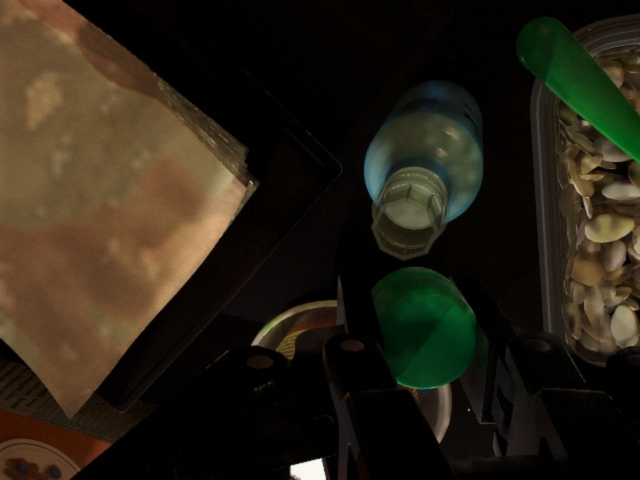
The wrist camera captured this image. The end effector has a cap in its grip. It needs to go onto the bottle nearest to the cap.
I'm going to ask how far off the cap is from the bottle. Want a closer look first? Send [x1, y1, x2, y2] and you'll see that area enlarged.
[310, 140, 550, 380]
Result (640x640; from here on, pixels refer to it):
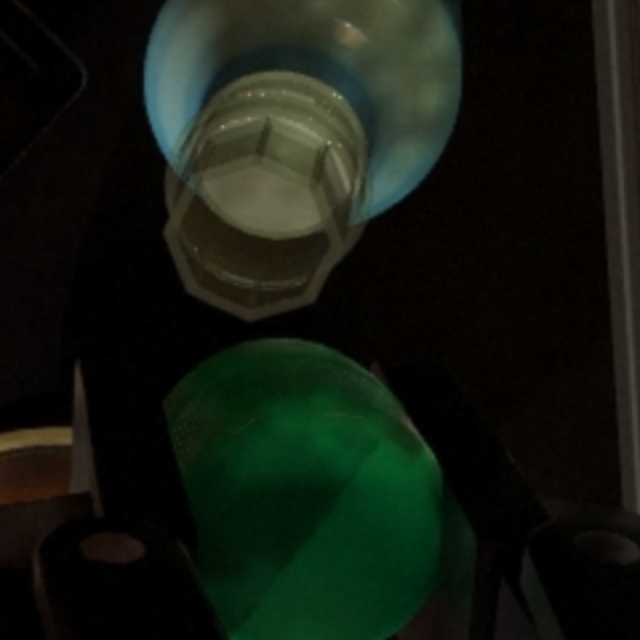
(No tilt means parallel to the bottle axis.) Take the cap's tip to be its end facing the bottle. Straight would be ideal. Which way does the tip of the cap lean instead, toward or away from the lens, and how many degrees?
Away from the lens, 11.1°
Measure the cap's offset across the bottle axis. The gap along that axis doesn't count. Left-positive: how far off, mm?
-8 mm
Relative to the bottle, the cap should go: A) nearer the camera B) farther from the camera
A
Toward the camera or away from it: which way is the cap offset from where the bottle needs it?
Away
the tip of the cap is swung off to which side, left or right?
left
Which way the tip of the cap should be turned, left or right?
It should be turned to the right.
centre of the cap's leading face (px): (273, 462)
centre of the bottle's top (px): (252, 239)
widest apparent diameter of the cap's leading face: 260 px
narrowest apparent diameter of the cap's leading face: 241 px
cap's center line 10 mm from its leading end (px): (292, 500)
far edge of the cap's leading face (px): (248, 581)
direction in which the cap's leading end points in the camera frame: [-0.04, -0.24, 0.97]
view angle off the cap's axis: 22.9 degrees
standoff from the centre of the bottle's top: 38 mm
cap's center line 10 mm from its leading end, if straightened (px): (262, 513)
